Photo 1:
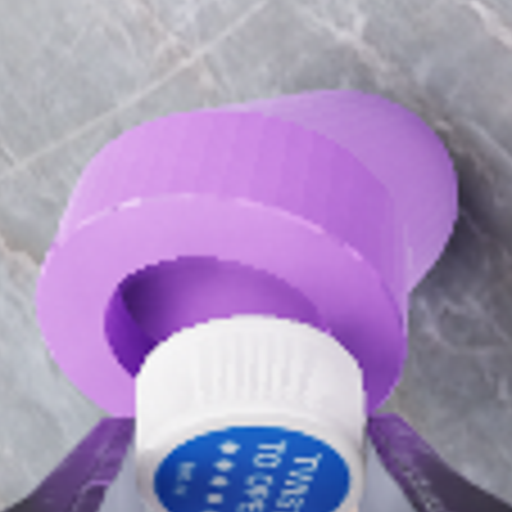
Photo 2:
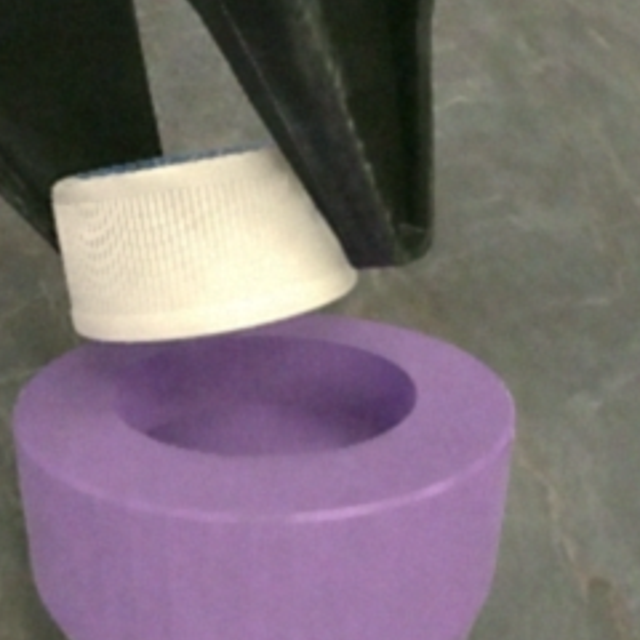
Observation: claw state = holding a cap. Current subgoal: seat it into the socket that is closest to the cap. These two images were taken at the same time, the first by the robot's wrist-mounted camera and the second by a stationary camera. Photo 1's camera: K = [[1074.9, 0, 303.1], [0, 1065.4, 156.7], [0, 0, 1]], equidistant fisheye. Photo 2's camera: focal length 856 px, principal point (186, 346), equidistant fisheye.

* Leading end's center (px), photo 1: (249, 393)
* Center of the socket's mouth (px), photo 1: (216, 342)
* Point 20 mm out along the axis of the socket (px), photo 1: (192, 452)
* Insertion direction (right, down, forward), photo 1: [0.10, -0.60, 0.79]
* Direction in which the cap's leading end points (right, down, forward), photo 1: [-0.06, -0.60, 0.80]
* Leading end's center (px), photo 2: (215, 299)
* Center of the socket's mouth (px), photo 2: (263, 386)
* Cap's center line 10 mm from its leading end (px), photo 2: (199, 208)
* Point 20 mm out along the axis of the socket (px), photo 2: (261, 202)
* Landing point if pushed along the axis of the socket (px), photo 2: (217, 376)
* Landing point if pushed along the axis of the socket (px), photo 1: (258, 346)
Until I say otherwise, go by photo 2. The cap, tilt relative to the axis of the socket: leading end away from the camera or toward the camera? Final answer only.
Toward
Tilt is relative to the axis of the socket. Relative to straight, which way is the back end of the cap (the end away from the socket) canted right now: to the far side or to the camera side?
Far side
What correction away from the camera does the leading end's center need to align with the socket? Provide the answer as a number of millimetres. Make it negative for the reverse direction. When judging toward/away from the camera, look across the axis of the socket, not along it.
-3.2
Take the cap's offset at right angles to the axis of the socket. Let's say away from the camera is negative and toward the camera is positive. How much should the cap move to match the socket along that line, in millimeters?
+3.2 mm
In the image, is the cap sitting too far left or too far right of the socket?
Left
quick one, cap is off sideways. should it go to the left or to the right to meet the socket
to the right
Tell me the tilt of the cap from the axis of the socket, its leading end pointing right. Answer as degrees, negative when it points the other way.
8
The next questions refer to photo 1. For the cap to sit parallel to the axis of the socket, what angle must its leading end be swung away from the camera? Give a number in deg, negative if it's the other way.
-2
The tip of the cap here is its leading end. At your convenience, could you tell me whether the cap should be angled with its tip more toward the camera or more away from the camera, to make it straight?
Toward
